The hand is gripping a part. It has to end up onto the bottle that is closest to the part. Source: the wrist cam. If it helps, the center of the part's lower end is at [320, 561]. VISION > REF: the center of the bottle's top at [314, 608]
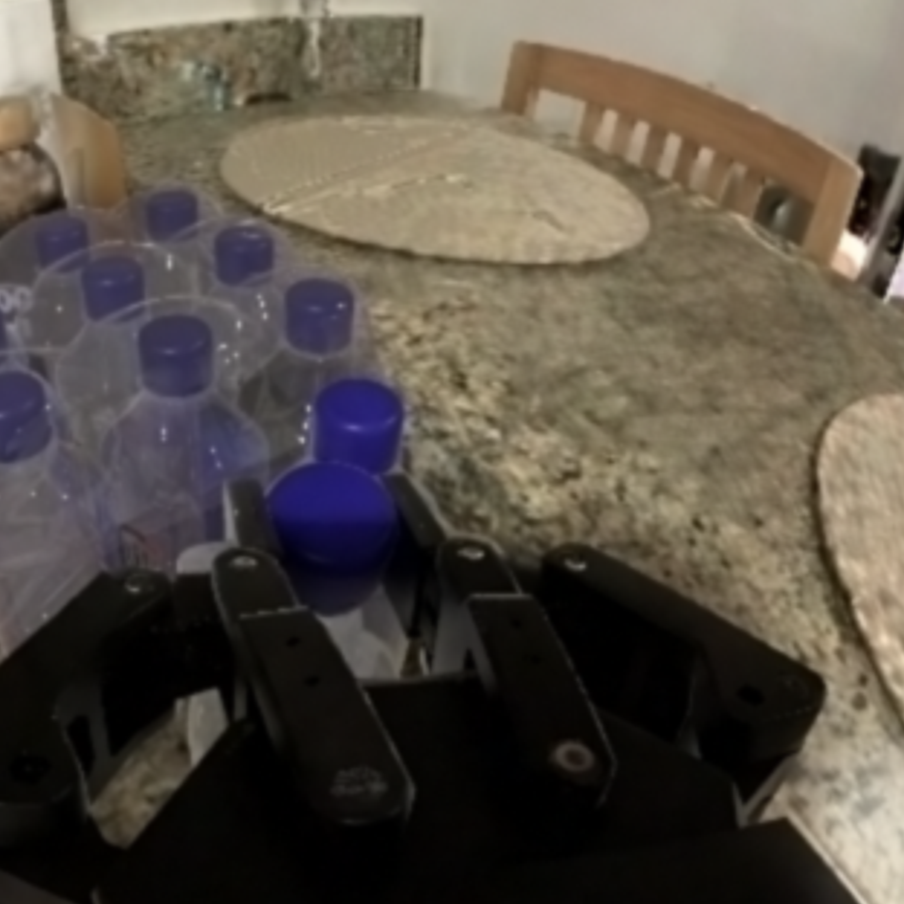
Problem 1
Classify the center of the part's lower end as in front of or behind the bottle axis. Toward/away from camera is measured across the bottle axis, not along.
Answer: Behind

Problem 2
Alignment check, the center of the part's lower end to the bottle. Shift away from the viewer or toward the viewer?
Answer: Toward

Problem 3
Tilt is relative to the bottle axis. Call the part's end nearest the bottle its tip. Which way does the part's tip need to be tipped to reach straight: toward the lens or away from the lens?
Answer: Toward the lens, by 9°.

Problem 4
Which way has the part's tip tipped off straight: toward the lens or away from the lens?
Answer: Away from the lens, by 9°.
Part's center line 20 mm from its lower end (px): [333, 509]
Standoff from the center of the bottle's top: 11 mm
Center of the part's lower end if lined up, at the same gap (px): [317, 578]
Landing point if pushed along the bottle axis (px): [316, 591]
